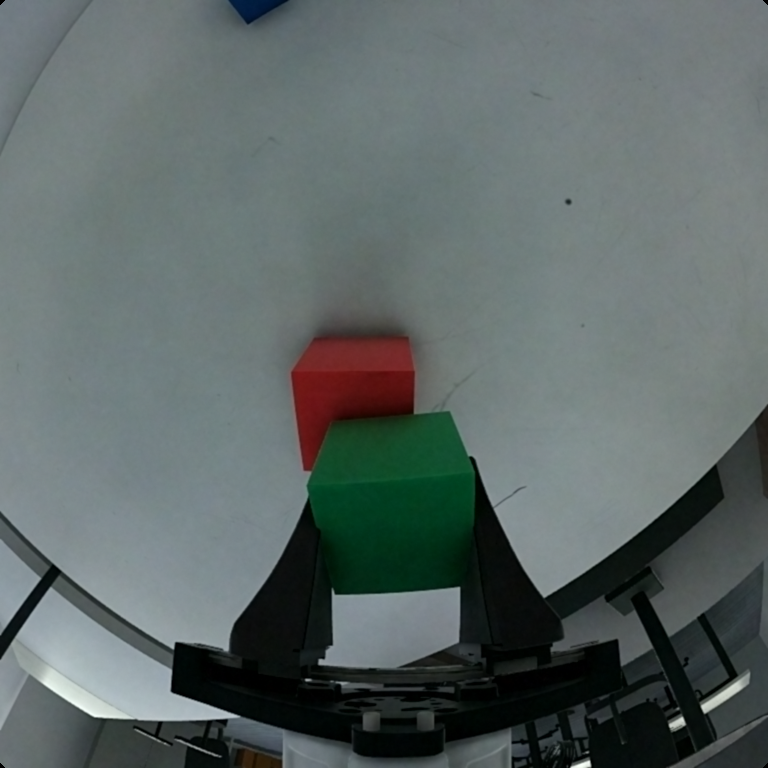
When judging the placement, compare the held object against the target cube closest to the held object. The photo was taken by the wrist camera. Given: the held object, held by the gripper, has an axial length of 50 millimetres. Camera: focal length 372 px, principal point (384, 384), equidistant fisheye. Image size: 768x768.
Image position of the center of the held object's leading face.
(395, 468)
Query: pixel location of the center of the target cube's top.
(354, 425)
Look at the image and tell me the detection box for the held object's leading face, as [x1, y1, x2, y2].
[330, 410, 453, 516]
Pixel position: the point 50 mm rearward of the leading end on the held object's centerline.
(396, 543)
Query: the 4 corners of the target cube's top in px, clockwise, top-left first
(289, 371), (415, 370), (412, 473), (303, 472)
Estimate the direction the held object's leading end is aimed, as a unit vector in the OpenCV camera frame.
[0.02, -0.29, 0.96]
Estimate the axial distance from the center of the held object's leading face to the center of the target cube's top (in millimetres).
4 mm
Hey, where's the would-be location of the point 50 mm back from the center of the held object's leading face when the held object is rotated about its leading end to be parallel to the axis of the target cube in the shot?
(397, 555)
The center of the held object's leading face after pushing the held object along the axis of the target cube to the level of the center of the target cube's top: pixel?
(395, 462)
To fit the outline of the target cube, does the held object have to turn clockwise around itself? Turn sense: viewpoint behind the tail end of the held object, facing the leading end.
yes
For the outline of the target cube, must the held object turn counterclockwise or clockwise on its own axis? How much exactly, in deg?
clockwise, 5°
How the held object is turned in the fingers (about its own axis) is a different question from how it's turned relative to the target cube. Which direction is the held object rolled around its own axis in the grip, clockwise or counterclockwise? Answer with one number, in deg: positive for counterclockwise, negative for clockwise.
+5
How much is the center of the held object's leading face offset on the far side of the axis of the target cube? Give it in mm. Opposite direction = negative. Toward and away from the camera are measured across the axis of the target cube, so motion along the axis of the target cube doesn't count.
+18
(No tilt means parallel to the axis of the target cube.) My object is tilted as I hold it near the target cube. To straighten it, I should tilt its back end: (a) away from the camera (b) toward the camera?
a
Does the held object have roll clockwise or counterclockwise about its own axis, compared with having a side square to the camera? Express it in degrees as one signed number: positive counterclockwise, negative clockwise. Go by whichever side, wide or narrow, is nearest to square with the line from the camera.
+4
